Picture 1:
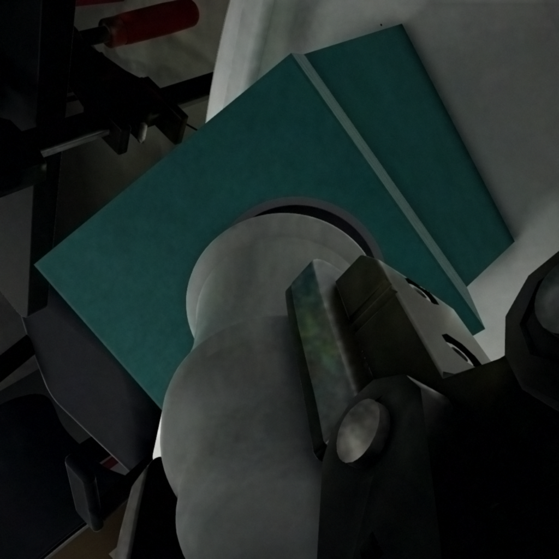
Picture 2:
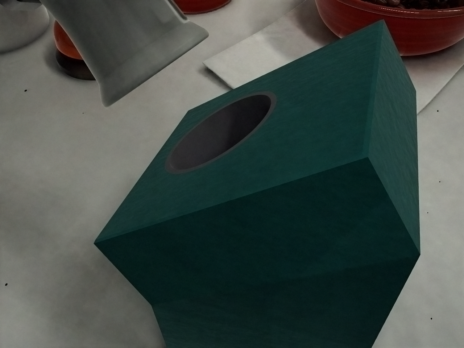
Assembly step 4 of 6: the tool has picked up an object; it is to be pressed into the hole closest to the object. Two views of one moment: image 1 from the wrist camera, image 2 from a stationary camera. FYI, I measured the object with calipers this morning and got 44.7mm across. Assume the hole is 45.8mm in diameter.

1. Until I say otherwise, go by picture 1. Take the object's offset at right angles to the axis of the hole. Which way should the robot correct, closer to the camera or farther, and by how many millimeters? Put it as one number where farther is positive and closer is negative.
+6.3 mm
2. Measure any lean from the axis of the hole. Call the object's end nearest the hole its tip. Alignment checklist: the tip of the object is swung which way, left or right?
left
